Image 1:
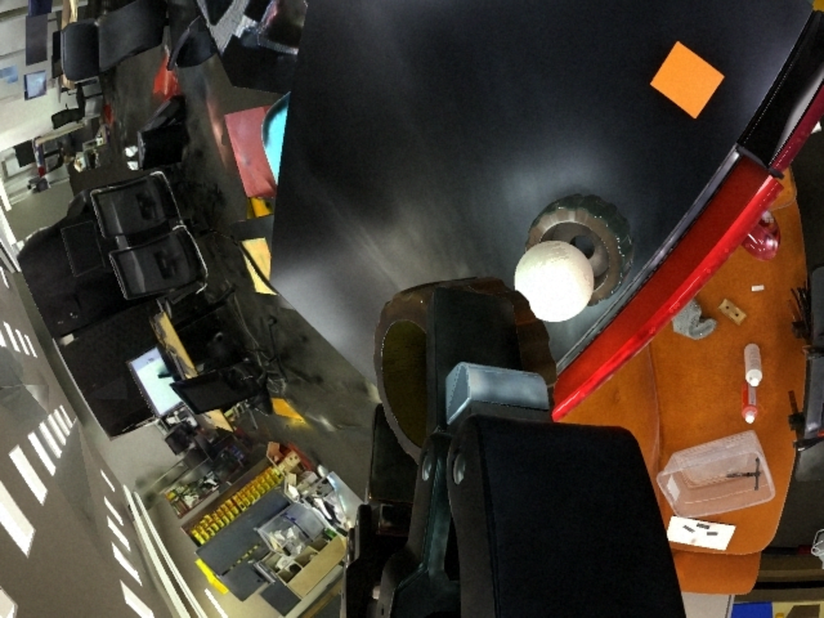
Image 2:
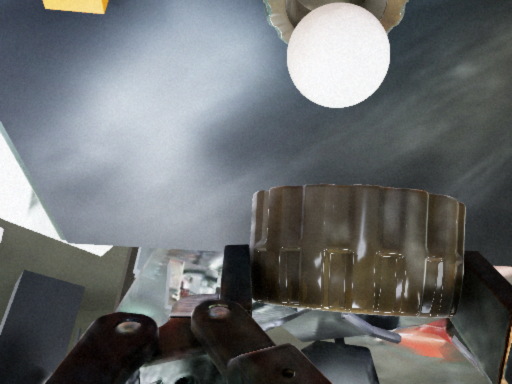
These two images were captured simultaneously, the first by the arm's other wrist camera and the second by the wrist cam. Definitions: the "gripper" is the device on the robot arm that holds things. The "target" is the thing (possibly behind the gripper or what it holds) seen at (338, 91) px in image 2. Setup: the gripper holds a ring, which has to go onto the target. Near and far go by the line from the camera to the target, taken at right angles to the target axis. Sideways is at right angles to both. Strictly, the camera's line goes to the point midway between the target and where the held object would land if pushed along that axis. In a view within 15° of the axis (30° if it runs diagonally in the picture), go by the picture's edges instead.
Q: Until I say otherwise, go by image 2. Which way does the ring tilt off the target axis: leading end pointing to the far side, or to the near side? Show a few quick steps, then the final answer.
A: If it were straight, the ring would be seen about 55° from end-on
It's seen about 81° from end-on
Its rear end leans 81 - 55 = 26° to the far side, so its leading end points to the near side
Answer: Near side
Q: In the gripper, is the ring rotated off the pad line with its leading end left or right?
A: Right
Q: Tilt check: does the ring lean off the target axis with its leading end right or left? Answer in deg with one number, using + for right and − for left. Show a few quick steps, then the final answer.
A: Leading end at [355, 201]
30 mm back along its center line: [350, 303]
If it were straight, that would be at [357, 293]
The difference has a component of 6.4 px left
At about 3.65 px/mm, that's 6.4 / 3.65 = 1.8 mm
Its rear end leans asin(1.8 / 30) = 3° that way, so its leading end points right
Answer: +3
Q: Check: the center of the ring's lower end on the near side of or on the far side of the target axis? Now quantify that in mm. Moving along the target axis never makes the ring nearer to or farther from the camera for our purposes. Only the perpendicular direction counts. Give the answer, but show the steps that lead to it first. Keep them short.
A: Image 2: leading end at [355, 201], target at [338, 91]
Image 1: leading end at [490, 364], target at [541, 297]
Let g be the gap along the axis, d the offset away from image 2's camera, and s the offset to the right in image 2
s ≈ 5.0 mm
In image 2 it looks 32.3 mm out along the axis: 0.7 g + 0.72 d - 0.01 s = 32.3
In image 1 it looks 1.2 mm across the axis (right is positive): -0.98 d + 0.19 s = 1.2
Solving: g = 46.5 mm, d = -0.3 mm
Answer: 0.3 mm to the near side
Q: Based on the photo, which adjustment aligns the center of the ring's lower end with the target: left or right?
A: Left
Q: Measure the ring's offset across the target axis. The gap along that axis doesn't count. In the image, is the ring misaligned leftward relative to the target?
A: No
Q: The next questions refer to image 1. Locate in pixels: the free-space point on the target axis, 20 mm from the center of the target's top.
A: [524, 319]
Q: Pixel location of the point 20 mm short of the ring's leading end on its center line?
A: [443, 377]
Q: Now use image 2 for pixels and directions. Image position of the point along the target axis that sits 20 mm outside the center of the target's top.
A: [338, 135]
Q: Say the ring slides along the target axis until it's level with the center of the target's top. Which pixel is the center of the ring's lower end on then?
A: [352, 90]
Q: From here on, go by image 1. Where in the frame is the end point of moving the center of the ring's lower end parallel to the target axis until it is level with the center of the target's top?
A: [537, 306]
